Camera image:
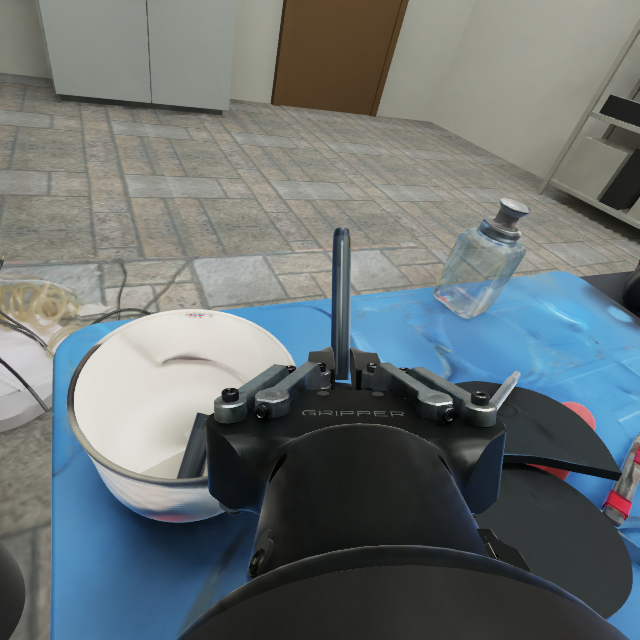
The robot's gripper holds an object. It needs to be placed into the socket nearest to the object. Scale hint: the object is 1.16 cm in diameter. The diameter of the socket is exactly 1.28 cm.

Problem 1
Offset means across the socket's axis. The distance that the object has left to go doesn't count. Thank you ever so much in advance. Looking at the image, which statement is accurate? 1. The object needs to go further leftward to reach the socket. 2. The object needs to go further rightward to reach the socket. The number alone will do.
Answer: 2

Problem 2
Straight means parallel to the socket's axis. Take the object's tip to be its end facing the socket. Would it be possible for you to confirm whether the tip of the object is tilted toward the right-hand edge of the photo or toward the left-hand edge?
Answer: It is tilted toward the right-hand edge.

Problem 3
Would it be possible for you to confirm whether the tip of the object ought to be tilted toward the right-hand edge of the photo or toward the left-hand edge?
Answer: It ought to be tilted toward the left-hand edge.

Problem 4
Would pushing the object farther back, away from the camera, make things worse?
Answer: Yes

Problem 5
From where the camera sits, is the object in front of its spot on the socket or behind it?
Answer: behind

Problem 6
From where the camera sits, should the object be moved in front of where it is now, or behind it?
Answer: in front

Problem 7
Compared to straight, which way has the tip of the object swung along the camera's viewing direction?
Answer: Toward the camera

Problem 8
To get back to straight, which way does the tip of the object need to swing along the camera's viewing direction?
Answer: Away from the camera

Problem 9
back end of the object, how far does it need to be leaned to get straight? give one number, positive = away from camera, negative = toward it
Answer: -18°
